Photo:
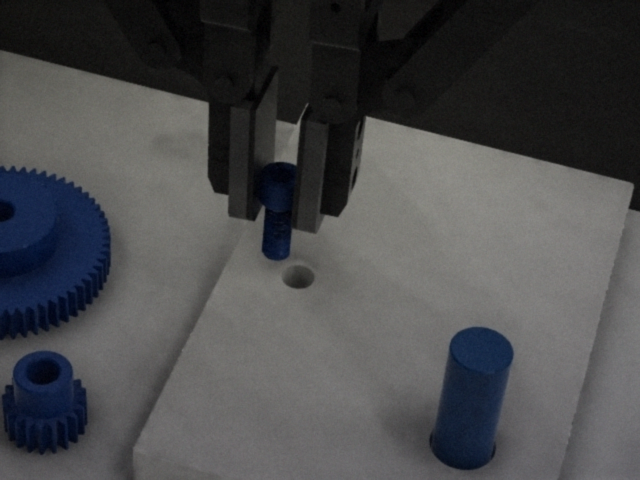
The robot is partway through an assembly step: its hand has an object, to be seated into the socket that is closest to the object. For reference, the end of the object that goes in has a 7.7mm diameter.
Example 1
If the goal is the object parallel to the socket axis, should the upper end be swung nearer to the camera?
yes
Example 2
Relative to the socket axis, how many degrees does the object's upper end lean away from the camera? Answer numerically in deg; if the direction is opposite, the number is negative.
5
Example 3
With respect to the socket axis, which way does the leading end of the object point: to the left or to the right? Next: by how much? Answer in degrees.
left, 1°
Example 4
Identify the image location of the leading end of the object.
[275, 252]
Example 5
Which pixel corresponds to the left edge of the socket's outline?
[281, 275]
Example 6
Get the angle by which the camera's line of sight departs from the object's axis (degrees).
51°
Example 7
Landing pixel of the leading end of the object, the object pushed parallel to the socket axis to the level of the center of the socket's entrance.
[273, 277]
